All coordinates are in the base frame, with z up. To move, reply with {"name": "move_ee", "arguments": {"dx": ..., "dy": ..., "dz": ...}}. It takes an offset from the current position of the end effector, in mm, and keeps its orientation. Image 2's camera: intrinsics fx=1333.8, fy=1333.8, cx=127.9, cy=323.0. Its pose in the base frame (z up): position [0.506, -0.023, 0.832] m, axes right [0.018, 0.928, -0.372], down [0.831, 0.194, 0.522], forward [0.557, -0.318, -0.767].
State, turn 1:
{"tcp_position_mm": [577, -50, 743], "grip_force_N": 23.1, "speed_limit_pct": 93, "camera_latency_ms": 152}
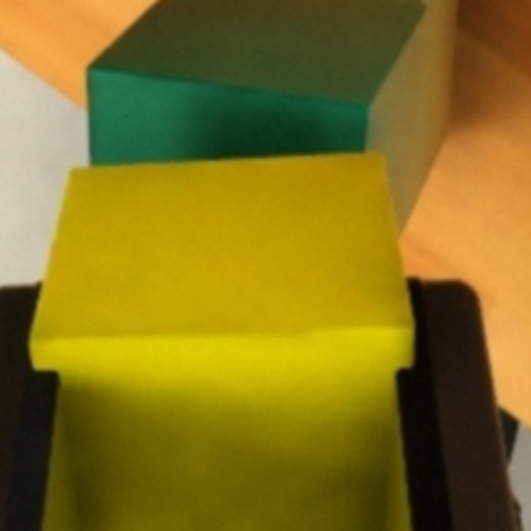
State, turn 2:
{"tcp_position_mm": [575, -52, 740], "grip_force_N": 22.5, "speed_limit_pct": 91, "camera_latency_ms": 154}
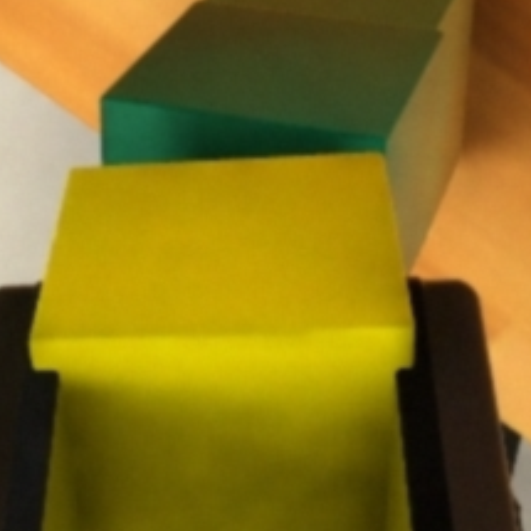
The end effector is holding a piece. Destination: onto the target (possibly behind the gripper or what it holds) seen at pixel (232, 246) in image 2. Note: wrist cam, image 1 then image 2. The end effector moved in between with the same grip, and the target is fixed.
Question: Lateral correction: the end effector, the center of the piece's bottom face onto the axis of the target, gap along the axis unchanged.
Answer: {"name": "move_ee", "arguments": {"dx": 0, "dy": -2, "dz": 0}}
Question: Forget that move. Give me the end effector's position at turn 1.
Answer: [577, -50, 743]
